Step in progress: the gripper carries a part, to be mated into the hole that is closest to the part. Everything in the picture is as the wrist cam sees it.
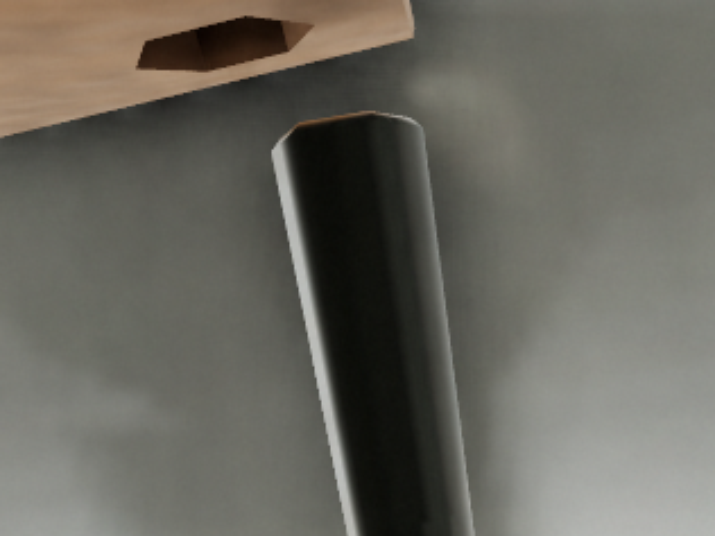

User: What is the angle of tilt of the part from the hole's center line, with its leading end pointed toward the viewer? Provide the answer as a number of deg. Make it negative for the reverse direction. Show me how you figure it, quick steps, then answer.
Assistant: If it were straight, the part would be seen about 84° from end-on
It's seen about 80° from end-on
Its tail end leans 84 - 80 = 4° toward the viewer, so its leading end points away from the viewer
Answer: -4
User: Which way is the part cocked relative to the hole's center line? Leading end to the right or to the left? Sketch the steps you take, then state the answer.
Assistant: Leading end at (344, 127)
20 mm back along its center line: (398, 459)
If it were straight, that would be at (417, 450)
The difference has a component of 21.4 px to the left
At about 14.3 px/mm, that's 21.4 / 14.3 = 1.5 mm
Its tail end leans asin(1.5 / 20) = 4° that way, so its leading end points to the right
Answer: right
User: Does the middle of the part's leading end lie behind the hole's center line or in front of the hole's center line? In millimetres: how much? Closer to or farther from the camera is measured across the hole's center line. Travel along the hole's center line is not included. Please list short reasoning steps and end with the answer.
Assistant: Leading end at (344, 127), hole at (224, 47)
Gap along the axis ≈ 5.7 mm
Pushed straight in, it lands at (317, 8)
Its miss has a component of 19.9 px toward the viewer
Scale that way ≈ 4.73 px/mm
Offset = 19.9 / 4.73 = 4.2 mm
Answer: in front, 4.2 mm
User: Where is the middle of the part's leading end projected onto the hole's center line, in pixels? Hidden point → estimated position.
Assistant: (254, 154)
